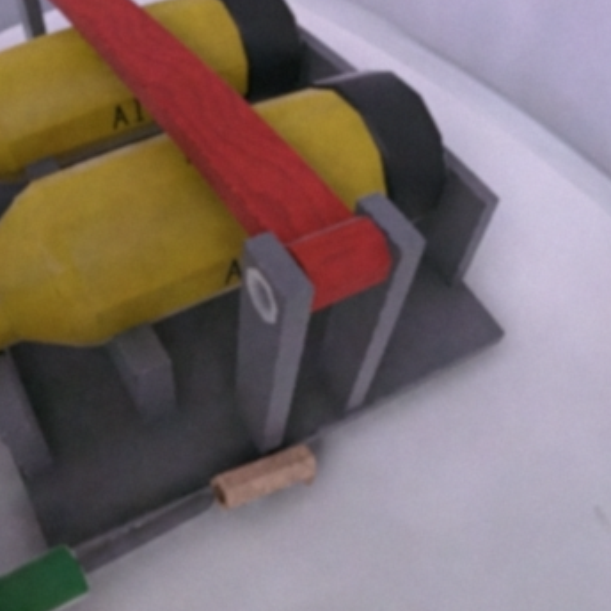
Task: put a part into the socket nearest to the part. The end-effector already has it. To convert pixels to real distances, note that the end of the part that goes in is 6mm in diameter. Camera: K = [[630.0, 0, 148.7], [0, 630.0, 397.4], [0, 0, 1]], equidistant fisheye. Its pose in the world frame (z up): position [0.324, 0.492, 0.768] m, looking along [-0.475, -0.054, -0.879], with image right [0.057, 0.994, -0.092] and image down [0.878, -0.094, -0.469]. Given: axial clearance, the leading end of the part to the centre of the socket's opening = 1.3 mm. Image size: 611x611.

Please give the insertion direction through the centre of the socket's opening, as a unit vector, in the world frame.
[-0.34, 0.91, -0.23]

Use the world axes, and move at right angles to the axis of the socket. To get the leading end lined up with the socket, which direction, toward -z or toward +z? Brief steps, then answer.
Move toward the bottom of the picture ≈ 0.0 mm, along [0.92, 0.26, -0.30]
Move away from the viewer ≈ -2.1 mm, along [-0.22, -0.32, -0.92]
z: 0.0 × -0.3 + -2.1 × -0.92 = 1.9 mm
Final answer: +z

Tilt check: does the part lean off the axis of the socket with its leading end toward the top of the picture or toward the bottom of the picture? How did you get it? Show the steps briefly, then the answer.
Leading end at (214, 496)
50 mm back along its center line: (75, 569)
If it were straight, that would be at (65, 549)
The difference has a component of 22.3 px toward the bottom of the picture
At about 3.36 px/mm, that's 22.3 / 3.36 = 6.6 mm
Its rear end leans asin(6.6 / 50) = 8° that way, so its leading end points toward the top of the picture
Final answer: up

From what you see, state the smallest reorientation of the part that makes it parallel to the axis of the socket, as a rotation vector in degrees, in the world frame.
[0, -2, -8]

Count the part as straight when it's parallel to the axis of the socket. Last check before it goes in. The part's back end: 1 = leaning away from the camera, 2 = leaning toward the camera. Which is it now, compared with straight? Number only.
2

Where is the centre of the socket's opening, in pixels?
(219, 494)

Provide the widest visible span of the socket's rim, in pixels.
21 px

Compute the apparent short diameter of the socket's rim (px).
8 px

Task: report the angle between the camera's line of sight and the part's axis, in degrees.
67 degrees

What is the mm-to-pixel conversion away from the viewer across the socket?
1.2

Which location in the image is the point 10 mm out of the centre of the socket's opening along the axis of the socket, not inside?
(191, 504)

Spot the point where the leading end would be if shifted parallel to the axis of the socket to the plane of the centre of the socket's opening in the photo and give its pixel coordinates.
(217, 495)
